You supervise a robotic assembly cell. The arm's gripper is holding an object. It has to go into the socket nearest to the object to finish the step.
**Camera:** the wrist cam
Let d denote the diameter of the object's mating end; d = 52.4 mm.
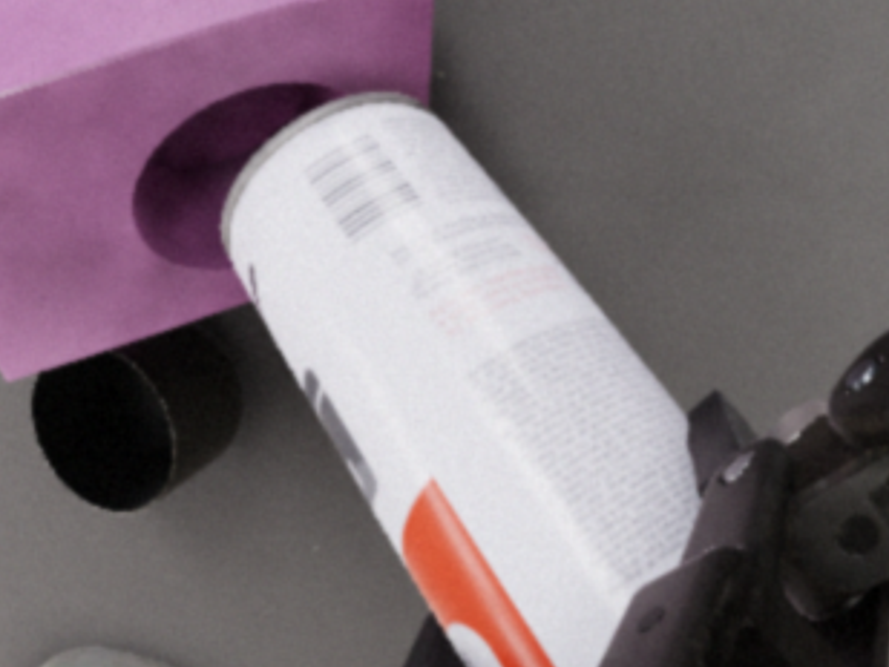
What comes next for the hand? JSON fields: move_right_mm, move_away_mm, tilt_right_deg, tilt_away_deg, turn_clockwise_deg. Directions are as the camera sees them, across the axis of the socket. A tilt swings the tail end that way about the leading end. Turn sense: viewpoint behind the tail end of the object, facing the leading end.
{"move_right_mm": -13.7, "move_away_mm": -6.1, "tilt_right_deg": -5, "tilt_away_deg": -1, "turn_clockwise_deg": 0}

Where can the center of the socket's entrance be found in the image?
[257, 184]

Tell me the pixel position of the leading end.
[334, 190]

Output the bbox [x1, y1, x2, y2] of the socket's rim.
[132, 82, 375, 269]

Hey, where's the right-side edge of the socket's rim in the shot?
[372, 124]

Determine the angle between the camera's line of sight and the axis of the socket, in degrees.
50 degrees

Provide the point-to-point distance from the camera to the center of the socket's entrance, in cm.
18.8 cm

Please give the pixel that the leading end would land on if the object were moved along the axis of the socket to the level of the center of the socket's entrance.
[323, 170]

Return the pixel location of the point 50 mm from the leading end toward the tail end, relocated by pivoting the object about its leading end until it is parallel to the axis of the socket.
[442, 383]
